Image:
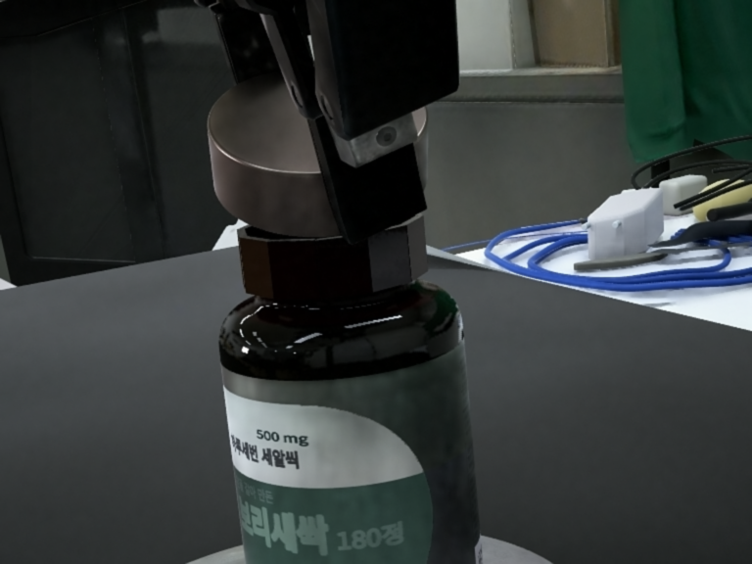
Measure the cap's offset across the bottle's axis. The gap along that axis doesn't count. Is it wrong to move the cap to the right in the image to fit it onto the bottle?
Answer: No
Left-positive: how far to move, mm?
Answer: -1 mm
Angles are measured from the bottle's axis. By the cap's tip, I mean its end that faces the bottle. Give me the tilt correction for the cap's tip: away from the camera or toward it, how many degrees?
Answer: Toward the camera, 25°
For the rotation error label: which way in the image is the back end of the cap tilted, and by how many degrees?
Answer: Right, 3°
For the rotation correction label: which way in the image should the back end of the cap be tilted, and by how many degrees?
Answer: Left, 3°
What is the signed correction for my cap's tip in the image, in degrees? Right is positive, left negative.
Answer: 3°
